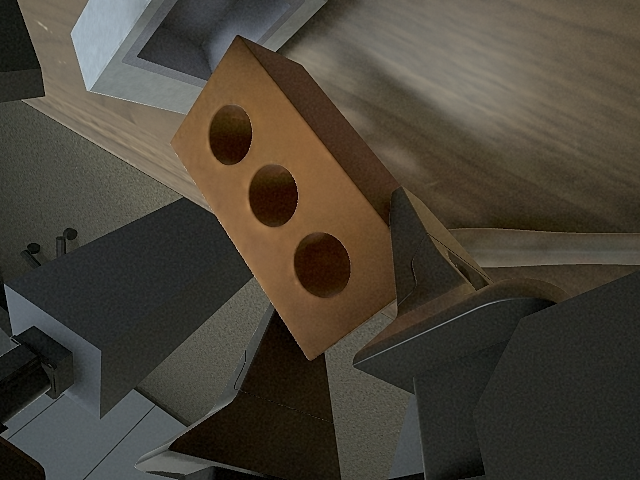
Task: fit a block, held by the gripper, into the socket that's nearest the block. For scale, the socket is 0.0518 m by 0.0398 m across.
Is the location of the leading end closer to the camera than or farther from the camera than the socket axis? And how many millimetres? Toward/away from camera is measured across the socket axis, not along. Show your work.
Leading end at (236, 102), socket at (214, 31)
Gap along the axis ≈ 30.0 mm
Pushed straight in, it lands at (214, 40)
Its miss has a component of 8.9 px farther from the camera
Scale that way ≈ 1.87 px/mm
Offset = 8.9 / 1.87 = 4.8 mm
Answer: Farther, 4.8 mm
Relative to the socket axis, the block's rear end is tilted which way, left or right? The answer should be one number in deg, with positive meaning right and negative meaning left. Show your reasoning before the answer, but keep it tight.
Leading end at (236, 102)
50 mm back along its center line: (306, 198)
If it were straight, that would be at (278, 216)
The difference has a component of 32.1 px right
At about 2.7 px/mm, that's 32.1 / 2.7 = 11.9 mm
Its rear end leans asin(11.9 / 50) = 14° that way, so its leading end points left
Answer: +14
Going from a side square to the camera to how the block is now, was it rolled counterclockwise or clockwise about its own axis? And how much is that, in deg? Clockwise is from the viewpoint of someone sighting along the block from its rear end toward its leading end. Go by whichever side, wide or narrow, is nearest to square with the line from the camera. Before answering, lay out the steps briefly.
Across its leading end, its midline runs from (205, 147) to (272, 50)
Square to the camera, that would run from (187, 139) to (287, 64)
So it's rolled about 27° counterclockwise
Answer: Counterclockwise, 27 deg
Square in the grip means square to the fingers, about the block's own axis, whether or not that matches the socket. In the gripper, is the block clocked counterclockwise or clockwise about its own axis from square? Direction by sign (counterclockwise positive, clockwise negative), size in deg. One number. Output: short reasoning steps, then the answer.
Across its leading end, its midline runs from (205, 147) to (272, 50)
Square in the fingers, that would run from (210, 147) to (268, 48)
So it's rolled about 5° clockwise
Answer: -5
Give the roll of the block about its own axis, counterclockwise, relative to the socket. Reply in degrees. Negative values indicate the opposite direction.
-1
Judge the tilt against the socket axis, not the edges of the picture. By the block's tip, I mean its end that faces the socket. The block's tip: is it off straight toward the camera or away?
Away, by 6°.
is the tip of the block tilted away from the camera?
yes
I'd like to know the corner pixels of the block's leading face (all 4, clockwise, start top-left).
(236, 32), (301, 64), (237, 151), (168, 143)
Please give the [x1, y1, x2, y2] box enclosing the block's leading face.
[168, 32, 301, 151]
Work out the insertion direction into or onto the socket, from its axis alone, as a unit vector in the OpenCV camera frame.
[-0.35, -0.92, 0.18]
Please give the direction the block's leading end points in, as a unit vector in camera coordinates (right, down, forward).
[-0.56, -0.79, 0.25]
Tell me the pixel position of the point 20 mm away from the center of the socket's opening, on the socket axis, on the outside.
(230, 72)
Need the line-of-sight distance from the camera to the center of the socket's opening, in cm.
18.1 cm
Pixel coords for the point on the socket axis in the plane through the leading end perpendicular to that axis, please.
(238, 94)
